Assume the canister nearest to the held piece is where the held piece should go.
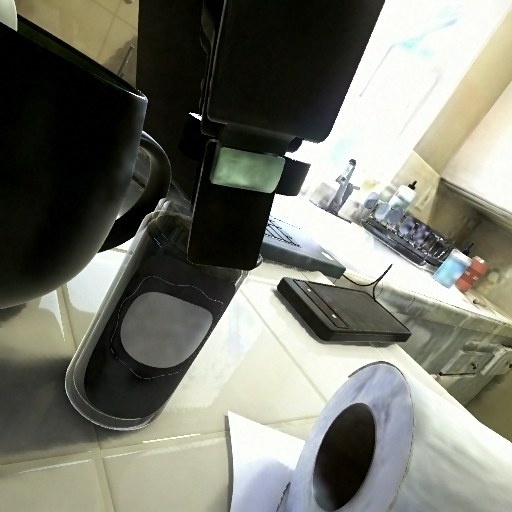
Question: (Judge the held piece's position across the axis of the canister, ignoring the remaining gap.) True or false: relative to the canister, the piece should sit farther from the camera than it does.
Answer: False
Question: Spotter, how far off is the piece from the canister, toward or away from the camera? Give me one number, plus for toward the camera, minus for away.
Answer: -1.9 mm
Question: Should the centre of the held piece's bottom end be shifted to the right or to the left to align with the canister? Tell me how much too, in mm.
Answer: right, 0.5 mm
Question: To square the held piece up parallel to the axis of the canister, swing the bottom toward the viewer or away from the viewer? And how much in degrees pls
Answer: toward, 1.6°
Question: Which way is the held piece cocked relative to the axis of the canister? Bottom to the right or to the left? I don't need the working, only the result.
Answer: right
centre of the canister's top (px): (202, 238)
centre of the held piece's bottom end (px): (239, 170)
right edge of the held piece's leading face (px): (297, 194)
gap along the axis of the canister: 28.4 mm
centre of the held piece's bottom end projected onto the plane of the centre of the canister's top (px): (201, 236)
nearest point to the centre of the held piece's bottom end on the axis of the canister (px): (240, 171)
